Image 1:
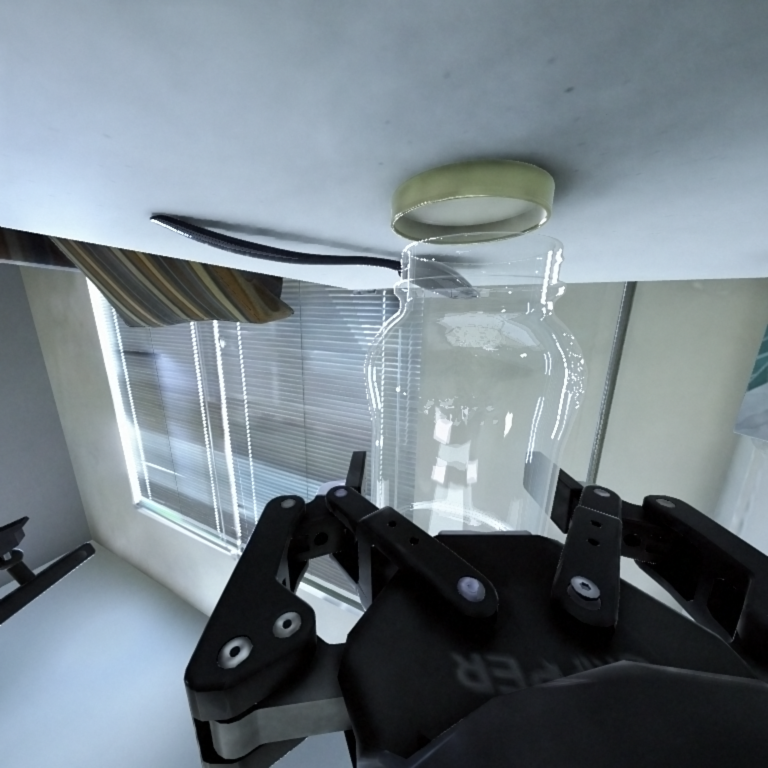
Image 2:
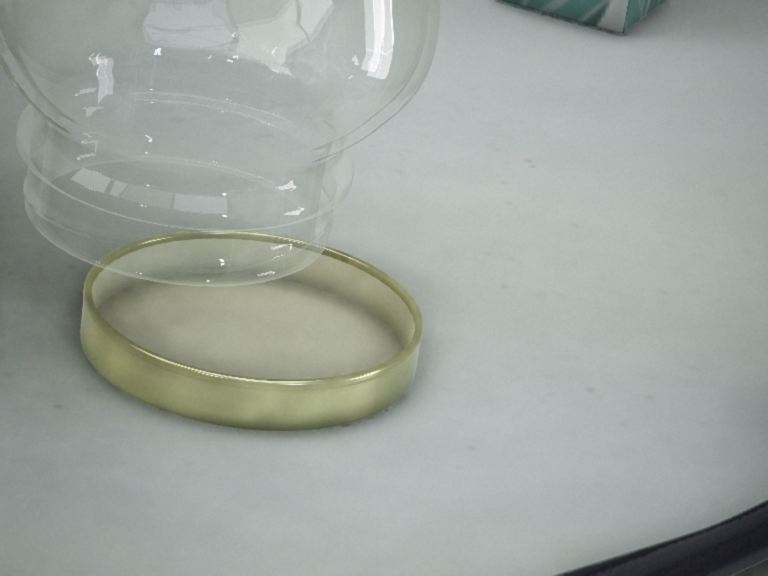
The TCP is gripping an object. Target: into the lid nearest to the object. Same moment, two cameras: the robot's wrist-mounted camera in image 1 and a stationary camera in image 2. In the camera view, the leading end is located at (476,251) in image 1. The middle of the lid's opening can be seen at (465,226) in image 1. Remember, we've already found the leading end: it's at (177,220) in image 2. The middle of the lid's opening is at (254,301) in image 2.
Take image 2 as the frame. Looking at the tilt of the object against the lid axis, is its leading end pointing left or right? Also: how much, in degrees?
Left, 1°
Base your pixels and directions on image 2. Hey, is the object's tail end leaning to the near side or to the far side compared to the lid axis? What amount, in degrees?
0°
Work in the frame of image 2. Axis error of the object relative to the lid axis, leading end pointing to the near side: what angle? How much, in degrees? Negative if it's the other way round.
0
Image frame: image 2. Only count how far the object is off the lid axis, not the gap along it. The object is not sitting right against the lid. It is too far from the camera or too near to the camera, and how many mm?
Too far from the camera, by 3.6 mm.
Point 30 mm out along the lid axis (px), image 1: (459,297)
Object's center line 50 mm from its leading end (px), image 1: (465,375)
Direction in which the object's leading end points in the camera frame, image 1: [0.02, -0.97, -0.25]
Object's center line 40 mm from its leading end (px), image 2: (202,25)
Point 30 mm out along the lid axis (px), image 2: (273,159)
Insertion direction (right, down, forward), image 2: [-0.14, 0.90, 0.42]
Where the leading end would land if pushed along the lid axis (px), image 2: (169,283)
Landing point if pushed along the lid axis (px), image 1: (480,212)
